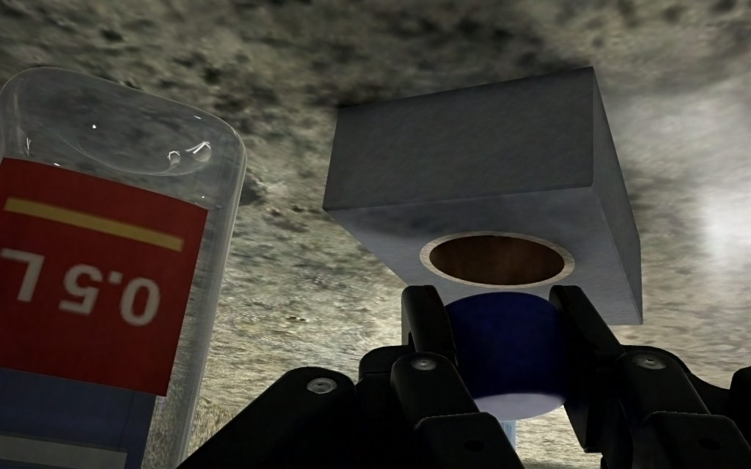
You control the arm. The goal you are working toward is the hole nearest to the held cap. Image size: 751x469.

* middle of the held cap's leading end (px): (492, 314)
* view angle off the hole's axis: 68.3°
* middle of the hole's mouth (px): (495, 262)
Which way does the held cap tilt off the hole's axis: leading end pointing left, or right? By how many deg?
left, 9.0°
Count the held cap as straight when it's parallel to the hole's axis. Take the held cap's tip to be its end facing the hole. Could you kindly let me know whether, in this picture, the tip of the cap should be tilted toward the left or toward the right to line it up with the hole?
The tip should be tilted toward the right.
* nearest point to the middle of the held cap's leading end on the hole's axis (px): (492, 313)
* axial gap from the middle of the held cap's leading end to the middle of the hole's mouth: 13 mm
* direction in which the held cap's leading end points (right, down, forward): [-0.02, -0.88, 0.47]
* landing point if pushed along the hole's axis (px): (495, 262)
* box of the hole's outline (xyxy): [429, 235, 564, 285]
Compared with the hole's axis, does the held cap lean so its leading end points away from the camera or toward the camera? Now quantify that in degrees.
away, 3.9°
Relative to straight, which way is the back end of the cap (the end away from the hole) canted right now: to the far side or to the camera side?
Camera side
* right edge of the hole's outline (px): (564, 266)
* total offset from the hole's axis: 0 mm
